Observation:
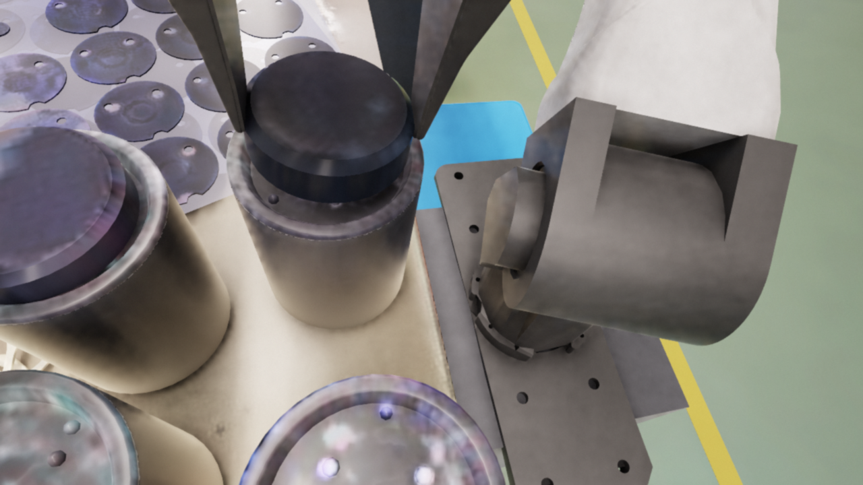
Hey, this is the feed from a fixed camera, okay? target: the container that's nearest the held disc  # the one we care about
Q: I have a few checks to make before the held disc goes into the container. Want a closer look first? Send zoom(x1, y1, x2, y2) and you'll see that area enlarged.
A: zoom(180, 0, 500, 320)
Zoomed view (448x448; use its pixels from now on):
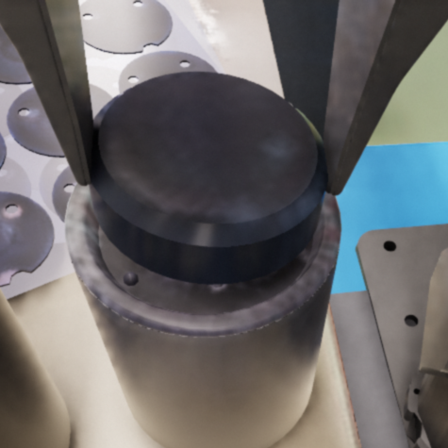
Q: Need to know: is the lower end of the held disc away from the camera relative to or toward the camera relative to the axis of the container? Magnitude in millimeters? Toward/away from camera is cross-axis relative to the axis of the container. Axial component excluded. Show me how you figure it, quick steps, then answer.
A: Bottom at [210, 193], container at [207, 213]
Gap along the axis ≈ 4.7 mm
Pushed straight in, it lands at [211, 205]
Its miss has a component of 7.8 px away from the camera
Scale that way ≈ 2.92 px/mm
Offset = 7.8 / 2.92 = 2.7 mm
Answer: Away, 2.7 mm
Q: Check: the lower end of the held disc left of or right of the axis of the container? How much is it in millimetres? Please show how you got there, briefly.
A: Bottom at [210, 193], container at [207, 213]
Gap along the axis ≈ 4.7 mm
Pushed straight in, it lands at [211, 205]
Its miss has a component of 4.4 px right
Scale that way ≈ 3.82 px/mm
Offset = 4.4 / 3.82 = 1.2 mm
Answer: Right, 1.2 mm
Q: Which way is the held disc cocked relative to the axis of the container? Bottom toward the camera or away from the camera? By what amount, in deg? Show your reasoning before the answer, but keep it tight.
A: Bottom at [210, 193]
10 mm back along its center line: [211, 165]
If it were straight, that would be at [208, 166]
The difference has a component of 0.9 px away from the camera
At about 3.01 px/mm, that's 0.9 / 3.01 = 0.3 mm
Its top leans asin(0.3 / 10) = 2° that way, so its bottom points toward the camera
Answer: Toward, 2°
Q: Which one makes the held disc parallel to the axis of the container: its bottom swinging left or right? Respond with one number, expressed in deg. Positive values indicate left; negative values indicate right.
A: -4
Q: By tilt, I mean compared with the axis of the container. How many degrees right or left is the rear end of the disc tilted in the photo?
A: 4° right.
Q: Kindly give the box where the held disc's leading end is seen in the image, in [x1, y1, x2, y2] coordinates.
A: [92, 117, 320, 284]
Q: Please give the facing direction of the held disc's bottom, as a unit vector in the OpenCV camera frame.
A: [-0.20, 0.52, 0.83]
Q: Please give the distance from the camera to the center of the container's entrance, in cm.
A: 18.5 cm
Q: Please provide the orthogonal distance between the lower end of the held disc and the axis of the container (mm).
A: 2.9 mm
